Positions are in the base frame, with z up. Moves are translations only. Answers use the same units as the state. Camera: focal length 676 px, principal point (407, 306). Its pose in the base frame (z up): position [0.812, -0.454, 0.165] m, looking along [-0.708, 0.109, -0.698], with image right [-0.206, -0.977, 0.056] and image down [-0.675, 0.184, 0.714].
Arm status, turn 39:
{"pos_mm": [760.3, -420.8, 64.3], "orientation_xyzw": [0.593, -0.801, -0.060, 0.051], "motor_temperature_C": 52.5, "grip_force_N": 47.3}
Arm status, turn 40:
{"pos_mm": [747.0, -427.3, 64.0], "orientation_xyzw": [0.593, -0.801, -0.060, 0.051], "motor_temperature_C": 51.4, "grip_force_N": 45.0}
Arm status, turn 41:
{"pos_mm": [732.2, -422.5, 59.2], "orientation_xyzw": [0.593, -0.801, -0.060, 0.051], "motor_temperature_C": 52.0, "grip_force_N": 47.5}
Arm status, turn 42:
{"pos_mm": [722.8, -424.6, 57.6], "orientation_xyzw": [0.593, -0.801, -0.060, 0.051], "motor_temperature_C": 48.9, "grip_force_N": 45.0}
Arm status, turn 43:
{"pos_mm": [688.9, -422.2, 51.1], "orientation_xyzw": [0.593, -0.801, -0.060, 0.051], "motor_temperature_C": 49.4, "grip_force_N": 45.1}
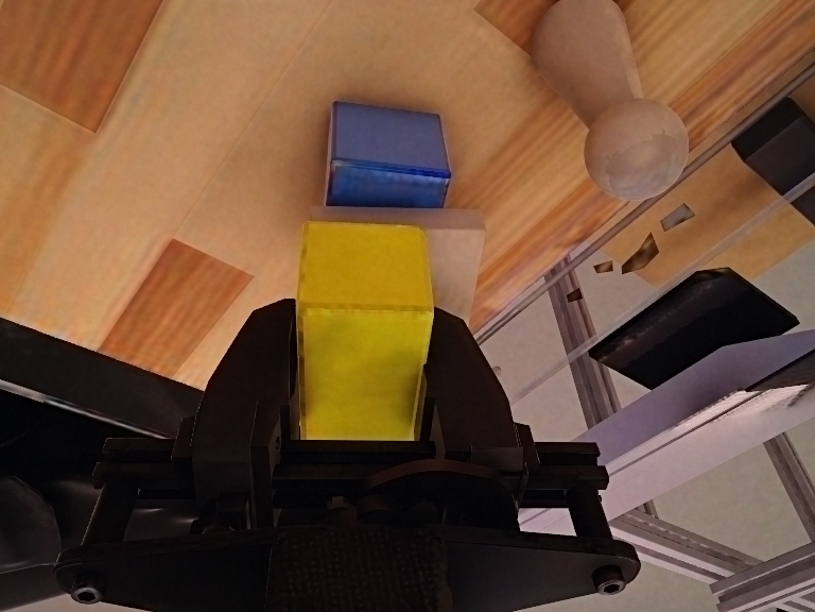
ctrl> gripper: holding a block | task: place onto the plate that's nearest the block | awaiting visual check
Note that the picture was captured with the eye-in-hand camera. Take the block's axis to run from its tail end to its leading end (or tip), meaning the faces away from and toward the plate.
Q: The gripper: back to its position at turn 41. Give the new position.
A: [732.2, -422.5, 59.2]
